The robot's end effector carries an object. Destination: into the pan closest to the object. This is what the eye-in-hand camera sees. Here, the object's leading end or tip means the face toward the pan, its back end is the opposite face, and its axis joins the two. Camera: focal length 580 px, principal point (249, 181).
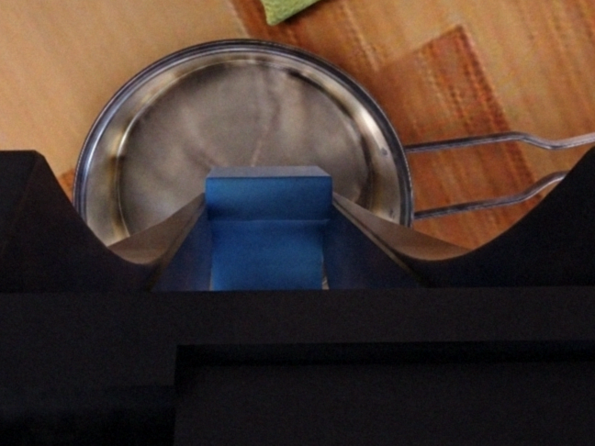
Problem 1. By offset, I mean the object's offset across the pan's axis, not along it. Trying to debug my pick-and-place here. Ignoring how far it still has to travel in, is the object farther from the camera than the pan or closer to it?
Farther
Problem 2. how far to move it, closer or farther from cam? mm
closer, 15.3 mm
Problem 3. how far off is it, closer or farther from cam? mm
farther, 15.3 mm
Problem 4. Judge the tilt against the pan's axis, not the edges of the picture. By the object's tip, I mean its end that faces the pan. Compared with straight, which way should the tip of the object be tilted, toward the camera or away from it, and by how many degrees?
Toward the camera, 6°
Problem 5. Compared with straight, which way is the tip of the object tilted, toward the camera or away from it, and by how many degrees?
Away from the camera, 6°
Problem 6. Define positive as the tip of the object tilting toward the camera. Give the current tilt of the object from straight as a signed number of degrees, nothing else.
-6
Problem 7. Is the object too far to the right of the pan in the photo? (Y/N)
Y
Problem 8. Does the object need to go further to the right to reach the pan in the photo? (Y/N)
N
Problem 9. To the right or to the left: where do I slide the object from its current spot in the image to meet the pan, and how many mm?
To the left, 6.7 mm
